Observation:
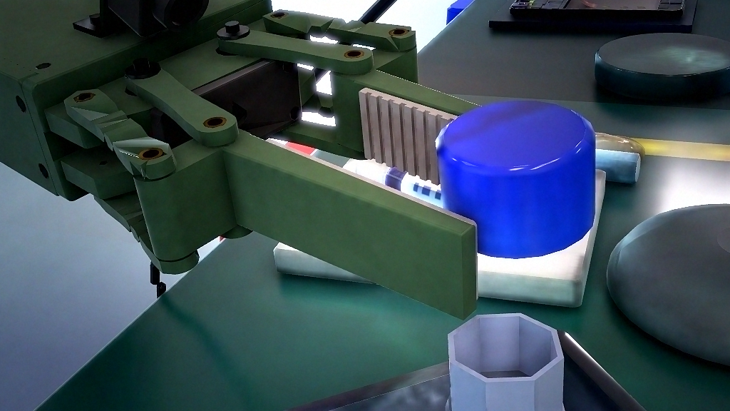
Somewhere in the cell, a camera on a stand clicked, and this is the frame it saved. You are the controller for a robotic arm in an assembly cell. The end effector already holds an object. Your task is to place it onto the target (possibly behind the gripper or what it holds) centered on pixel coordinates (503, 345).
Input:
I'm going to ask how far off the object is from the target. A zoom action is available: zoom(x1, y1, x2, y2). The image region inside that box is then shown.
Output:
zoom(310, 20, 690, 400)
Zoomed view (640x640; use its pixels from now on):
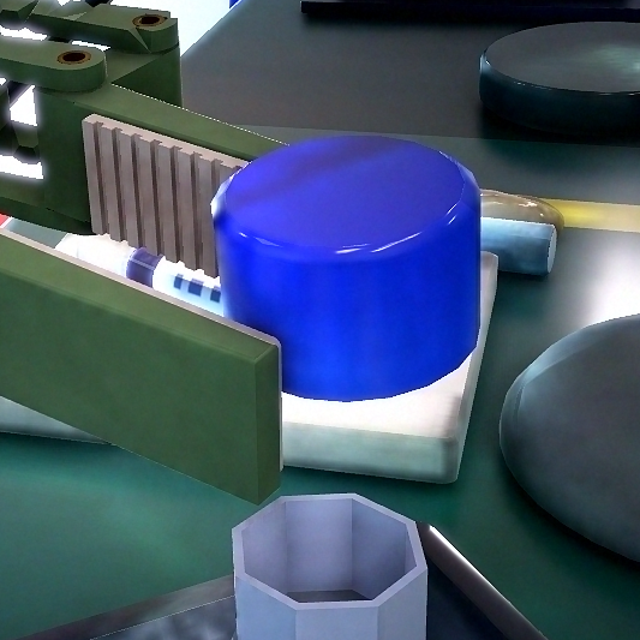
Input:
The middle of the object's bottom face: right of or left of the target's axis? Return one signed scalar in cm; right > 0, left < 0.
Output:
+0.35
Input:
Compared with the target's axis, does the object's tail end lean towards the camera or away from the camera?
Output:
Towards
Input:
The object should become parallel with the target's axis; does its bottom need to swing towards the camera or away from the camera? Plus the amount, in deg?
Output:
5 deg towards
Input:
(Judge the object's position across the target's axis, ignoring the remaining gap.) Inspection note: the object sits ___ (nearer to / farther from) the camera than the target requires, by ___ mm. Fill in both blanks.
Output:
Farther from, 5.7 mm
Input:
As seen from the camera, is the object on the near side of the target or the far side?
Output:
far
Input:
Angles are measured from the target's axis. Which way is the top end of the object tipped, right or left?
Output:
It's tipped left.
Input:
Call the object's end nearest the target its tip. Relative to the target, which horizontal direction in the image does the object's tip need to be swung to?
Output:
Left
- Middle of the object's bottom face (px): (350, 327)
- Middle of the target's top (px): (326, 547)
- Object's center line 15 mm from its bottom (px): (345, 232)
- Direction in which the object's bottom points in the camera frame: [0.14, 0.84, 0.53]
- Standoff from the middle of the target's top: 3.30 cm
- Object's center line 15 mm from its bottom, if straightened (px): (350, 227)
